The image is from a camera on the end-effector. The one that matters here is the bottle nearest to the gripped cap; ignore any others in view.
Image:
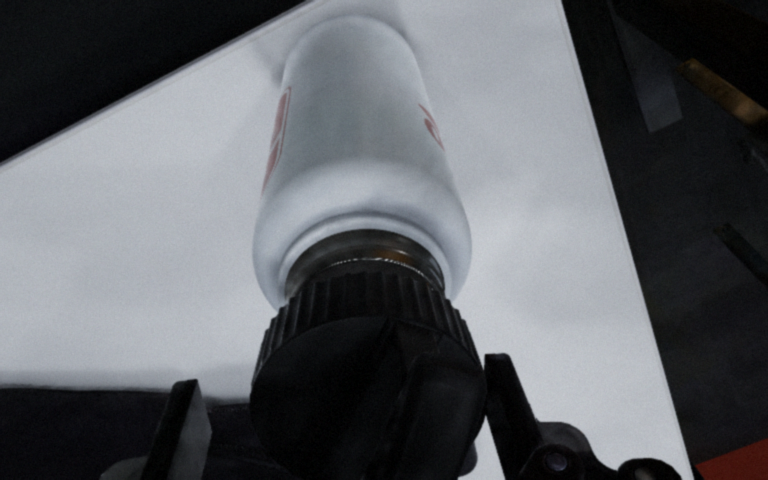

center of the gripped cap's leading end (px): [367, 360]
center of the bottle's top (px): [366, 319]
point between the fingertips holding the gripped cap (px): [345, 358]
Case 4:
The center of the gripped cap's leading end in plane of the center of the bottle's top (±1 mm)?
no
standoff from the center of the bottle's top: 25.3 mm
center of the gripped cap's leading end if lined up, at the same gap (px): [370, 373]
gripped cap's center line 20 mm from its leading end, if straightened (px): [370, 411]
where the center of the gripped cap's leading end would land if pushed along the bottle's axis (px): [364, 306]
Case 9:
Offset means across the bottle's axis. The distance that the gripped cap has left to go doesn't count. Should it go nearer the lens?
No
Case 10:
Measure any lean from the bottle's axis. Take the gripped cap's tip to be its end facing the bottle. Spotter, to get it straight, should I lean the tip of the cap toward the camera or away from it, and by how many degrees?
Toward the camera, 7.8°
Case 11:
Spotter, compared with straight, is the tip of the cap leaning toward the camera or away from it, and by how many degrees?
Away from the camera, 7.8°
